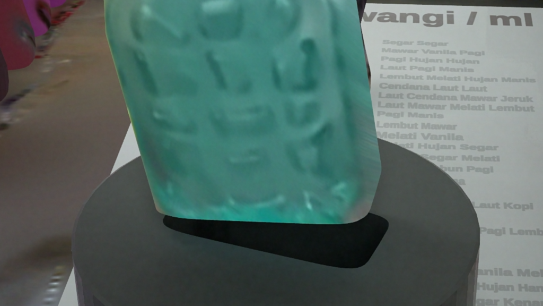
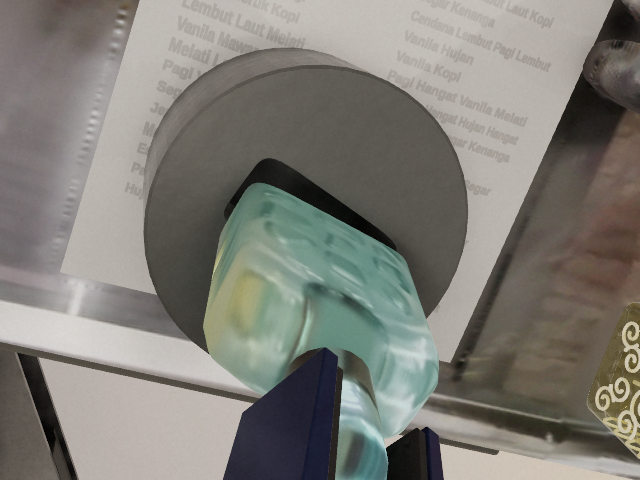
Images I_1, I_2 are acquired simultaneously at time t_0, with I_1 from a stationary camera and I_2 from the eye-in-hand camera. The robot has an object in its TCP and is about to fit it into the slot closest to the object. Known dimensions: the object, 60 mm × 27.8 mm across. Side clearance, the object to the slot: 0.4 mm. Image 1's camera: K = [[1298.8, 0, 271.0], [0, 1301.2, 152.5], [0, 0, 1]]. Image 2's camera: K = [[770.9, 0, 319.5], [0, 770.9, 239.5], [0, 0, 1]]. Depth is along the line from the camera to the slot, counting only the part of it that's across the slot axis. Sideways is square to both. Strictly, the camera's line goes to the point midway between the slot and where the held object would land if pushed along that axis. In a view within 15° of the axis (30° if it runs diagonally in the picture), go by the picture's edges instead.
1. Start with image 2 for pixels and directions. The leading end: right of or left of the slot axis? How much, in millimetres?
Left, 2.7 mm

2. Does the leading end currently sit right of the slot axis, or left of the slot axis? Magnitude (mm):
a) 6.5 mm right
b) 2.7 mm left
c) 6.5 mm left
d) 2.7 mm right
b

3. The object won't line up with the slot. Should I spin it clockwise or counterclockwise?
Spin it 8° clockwise.

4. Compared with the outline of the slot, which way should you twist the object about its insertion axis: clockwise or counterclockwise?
Twist it clockwise.

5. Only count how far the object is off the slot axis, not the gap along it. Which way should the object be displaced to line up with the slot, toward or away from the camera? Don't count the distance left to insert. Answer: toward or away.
toward

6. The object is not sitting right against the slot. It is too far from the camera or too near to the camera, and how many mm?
Too far from the camera, by 0.8 mm.
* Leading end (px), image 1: [269, 191]
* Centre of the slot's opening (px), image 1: [275, 222]
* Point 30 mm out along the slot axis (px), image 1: [272, 128]
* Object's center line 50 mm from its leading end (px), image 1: [235, 37]
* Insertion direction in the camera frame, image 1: [0.02, 0.86, 0.51]
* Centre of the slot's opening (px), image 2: [313, 233]
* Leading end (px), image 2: [314, 250]
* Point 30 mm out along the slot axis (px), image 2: [333, 265]
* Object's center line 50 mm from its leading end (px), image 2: [321, 327]
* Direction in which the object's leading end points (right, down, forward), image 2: [-0.04, -0.40, 0.92]
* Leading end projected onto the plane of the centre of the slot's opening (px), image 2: [307, 239]
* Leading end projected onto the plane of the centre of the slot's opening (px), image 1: [270, 227]

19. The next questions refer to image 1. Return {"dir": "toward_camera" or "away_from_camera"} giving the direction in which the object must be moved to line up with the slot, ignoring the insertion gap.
{"dir": "away_from_camera"}

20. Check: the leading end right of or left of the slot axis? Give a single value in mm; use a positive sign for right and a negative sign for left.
-1.4

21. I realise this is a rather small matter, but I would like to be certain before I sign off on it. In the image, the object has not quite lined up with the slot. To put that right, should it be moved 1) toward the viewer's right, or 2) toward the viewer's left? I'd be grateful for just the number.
1
